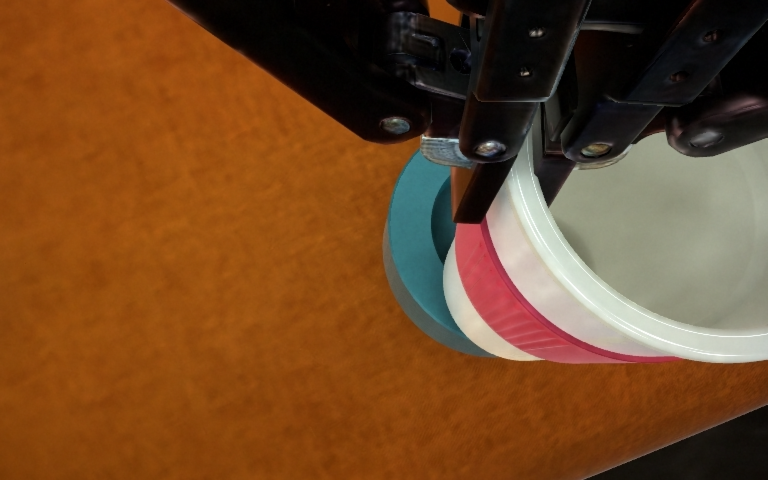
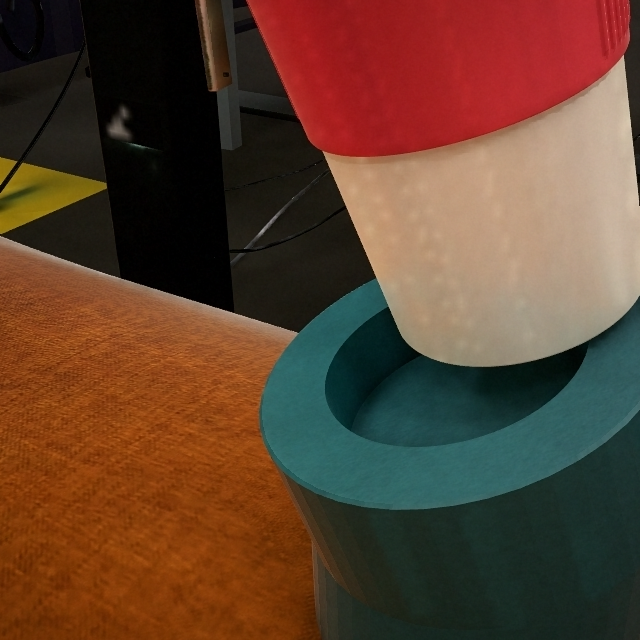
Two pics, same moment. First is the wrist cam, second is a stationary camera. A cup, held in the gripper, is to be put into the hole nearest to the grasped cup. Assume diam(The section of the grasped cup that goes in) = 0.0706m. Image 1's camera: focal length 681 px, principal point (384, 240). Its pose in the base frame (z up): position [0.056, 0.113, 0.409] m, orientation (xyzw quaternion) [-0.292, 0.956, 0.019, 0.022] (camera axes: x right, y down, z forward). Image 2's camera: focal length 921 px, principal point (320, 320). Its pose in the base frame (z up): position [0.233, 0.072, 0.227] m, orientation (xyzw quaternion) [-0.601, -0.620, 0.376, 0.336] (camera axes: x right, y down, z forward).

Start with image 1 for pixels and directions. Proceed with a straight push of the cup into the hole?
No. Move the cup 2.6 mm left and 26.5 mm up in the image. Then guide it straight in.
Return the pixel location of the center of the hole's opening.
(509, 226)
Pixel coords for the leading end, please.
(519, 282)
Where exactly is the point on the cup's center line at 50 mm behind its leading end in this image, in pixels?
(554, 257)
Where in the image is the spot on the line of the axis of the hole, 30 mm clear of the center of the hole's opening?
(526, 206)
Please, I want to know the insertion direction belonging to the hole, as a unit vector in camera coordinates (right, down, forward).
[-0.06, 0.25, 0.97]
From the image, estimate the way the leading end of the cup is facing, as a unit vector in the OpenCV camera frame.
[-0.06, 0.24, 0.97]
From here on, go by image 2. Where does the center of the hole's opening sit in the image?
(451, 353)
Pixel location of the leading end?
(516, 291)
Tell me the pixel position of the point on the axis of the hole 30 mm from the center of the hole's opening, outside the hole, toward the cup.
(420, 259)
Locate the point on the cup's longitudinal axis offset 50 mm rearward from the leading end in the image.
(473, 126)
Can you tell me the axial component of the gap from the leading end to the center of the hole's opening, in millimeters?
2.8 mm
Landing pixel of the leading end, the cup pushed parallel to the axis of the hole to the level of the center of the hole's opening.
(519, 299)
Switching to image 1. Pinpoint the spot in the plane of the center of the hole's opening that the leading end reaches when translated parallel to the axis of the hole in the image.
(517, 283)
